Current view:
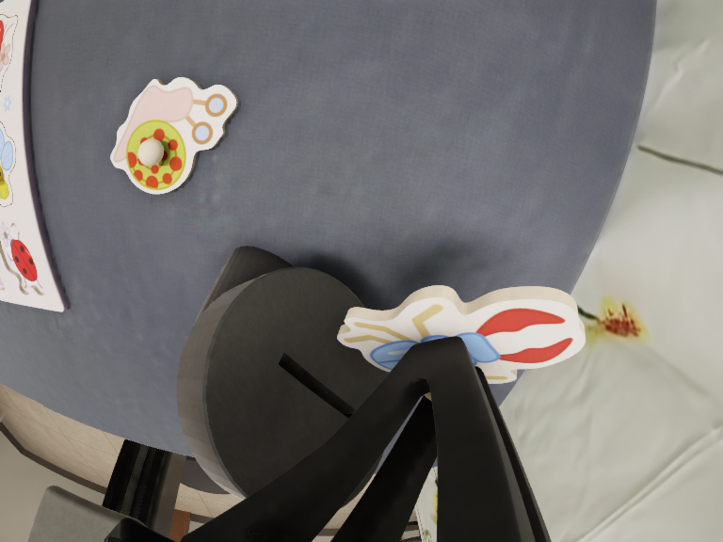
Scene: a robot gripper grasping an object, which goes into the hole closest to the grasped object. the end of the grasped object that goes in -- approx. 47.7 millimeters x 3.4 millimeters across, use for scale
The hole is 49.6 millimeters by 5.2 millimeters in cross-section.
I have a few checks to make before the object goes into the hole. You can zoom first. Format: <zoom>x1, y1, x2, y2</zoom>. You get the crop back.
<zoom>170, 102, 610, 542</zoom>
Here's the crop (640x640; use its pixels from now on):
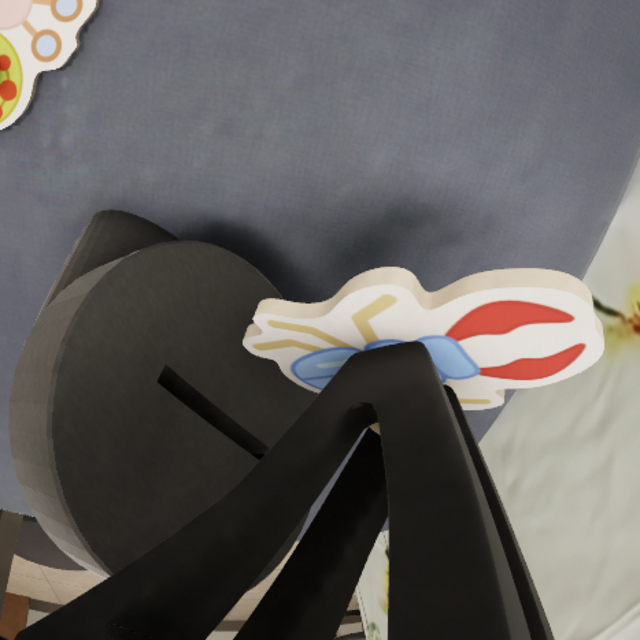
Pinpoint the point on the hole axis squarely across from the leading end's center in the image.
[303, 422]
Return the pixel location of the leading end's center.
[292, 374]
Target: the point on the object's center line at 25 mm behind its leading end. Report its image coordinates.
[384, 361]
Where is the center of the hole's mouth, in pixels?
[224, 424]
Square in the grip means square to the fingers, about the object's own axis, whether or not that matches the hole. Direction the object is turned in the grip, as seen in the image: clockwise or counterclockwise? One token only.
counterclockwise
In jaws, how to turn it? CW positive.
+9°
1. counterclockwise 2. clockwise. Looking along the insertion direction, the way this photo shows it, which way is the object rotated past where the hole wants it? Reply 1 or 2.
1
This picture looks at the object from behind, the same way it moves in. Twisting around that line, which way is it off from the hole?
Counterclockwise.
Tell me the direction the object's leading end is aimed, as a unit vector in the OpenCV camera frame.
[-0.69, 0.28, 0.67]
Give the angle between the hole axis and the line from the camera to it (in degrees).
47
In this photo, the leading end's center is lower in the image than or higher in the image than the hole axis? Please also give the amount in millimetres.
11.4 mm higher
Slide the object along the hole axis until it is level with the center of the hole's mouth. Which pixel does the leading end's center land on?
[215, 382]
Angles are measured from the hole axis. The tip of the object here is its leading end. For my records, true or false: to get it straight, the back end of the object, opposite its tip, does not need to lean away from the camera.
False
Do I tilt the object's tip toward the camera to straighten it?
Yes.
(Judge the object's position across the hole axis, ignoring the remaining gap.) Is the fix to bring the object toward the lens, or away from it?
Away from the lens, 2.8 mm.
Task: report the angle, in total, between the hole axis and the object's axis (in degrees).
9
